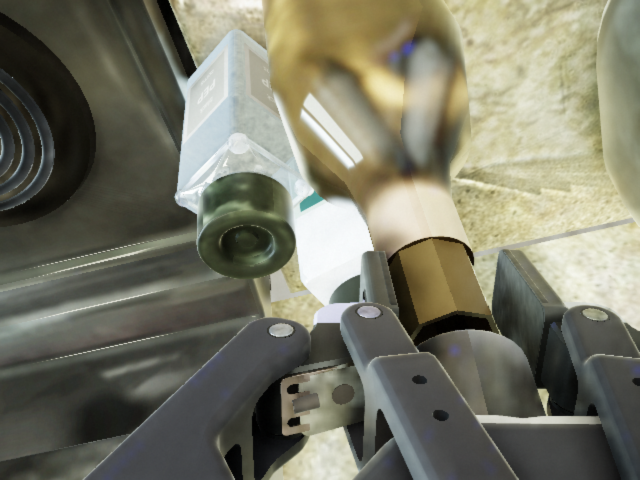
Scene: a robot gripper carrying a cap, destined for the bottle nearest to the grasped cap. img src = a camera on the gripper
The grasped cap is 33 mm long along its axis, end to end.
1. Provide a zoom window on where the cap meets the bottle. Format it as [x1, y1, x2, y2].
[340, 240, 550, 450]
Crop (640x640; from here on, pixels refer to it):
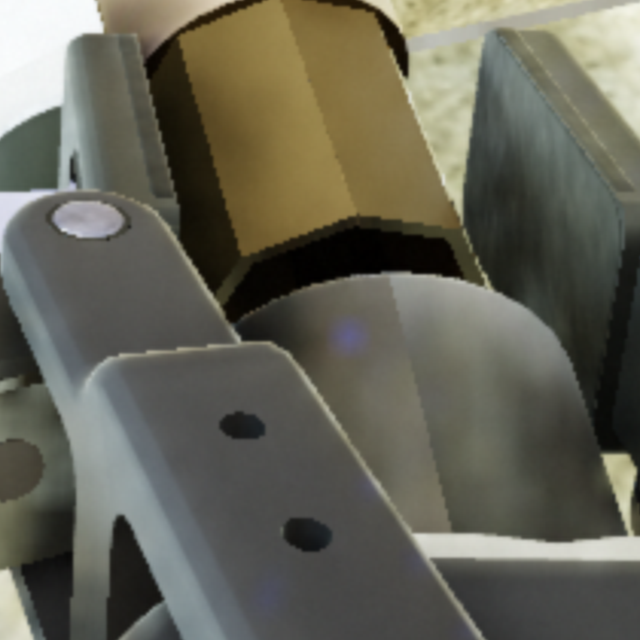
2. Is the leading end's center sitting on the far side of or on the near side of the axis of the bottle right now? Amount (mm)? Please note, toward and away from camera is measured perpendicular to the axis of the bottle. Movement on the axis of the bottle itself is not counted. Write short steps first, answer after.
Leading end at (368, 395), bottle at (340, 309)
Gap along the axis ≈ 10.8 mm
Pushed straight on, it lands at (332, 285)
Its miss has a component of 25.8 px to the near side
Scale that way ≈ 6.68 px/mm
Offset = 25.8 / 6.68 = 3.9 mm
Answer: 3.9 mm to the near side
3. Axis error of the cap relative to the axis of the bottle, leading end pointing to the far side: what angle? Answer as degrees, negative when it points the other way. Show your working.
If it were straight, the cap would be seen about 60° from end-on
It's seen about 53° from end-on
Its back end leans 60 - 53 = 7° to the near side, so its leading end points to the far side
Answer: 7
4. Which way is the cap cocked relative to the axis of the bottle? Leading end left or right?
Right
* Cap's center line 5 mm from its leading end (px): (380, 447)
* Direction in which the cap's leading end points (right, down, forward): [0.01, -0.63, 0.77]
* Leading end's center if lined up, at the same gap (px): (377, 419)
